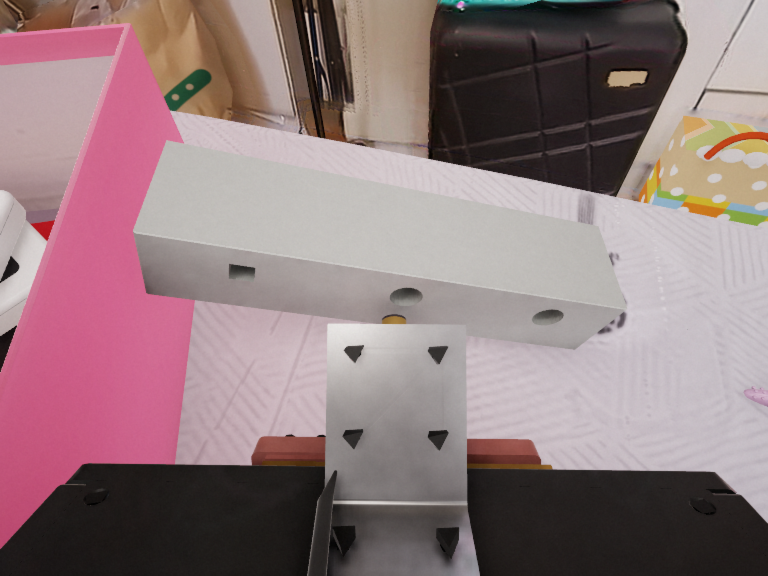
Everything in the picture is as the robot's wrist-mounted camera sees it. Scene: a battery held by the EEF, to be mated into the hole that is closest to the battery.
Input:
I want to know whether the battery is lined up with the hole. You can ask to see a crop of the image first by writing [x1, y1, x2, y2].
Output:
[340, 270, 440, 370]
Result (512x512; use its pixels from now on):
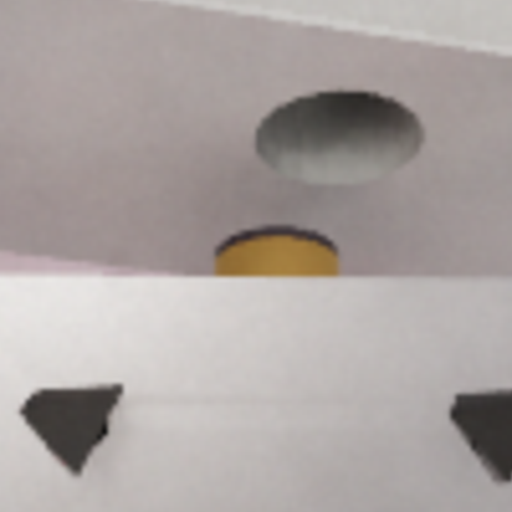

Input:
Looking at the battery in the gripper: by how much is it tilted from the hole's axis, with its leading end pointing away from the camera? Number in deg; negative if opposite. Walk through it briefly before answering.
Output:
Leading end at [276, 253]
10 mm back along its center line: [277, 363]
If it were straight, that would be at [279, 360]
The difference has a component of 2.8 px further from the camera
At about 5.97 px/mm, that's 2.8 / 5.97 = 0.5 mm
Its rear end leans asin(0.5 / 10) = 3° that way, so its leading end points nearer to the camera
Answer: -3

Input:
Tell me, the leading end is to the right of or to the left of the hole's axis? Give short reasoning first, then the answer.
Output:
Leading end at [276, 253], hole at [338, 138]
Gap along the axis ≈ 4.8 mm
Pushed straight in, it lands at [275, 204]
Its miss has a component of 65.9 px to the left
Scale that way ≈ 12.21 px/mm
Offset = 65.9 / 12.21 = 5.4 mm
Answer: left

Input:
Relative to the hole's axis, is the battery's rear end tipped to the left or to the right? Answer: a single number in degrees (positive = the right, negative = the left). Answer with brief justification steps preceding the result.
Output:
Leading end at [276, 253]
10 mm back along its center line: [277, 363]
If it were straight, that would be at [279, 360]
The difference has a component of 2.0 px to the left
At about 12.47 px/mm, that's 2.0 / 12.47 = 0.2 mm
Its rear end leans asin(0.2 / 10) = 1° that way, so its leading end points to the right
Answer: -1

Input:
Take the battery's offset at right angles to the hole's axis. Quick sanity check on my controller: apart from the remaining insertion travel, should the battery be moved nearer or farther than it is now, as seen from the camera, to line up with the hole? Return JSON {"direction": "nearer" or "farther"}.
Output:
{"direction": "nearer"}

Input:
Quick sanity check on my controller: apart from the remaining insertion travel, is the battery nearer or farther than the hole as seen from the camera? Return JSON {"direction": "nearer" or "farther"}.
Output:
{"direction": "farther"}

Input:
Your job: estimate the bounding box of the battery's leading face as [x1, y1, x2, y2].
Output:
[213, 222, 339, 282]

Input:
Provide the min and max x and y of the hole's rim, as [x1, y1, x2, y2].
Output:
[254, 90, 423, 184]

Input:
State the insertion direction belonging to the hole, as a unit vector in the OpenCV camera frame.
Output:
[-0.01, -0.82, 0.57]

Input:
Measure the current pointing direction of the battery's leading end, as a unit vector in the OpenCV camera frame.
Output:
[0.00, -0.85, 0.53]

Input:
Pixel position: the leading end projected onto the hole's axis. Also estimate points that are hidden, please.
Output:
[341, 189]
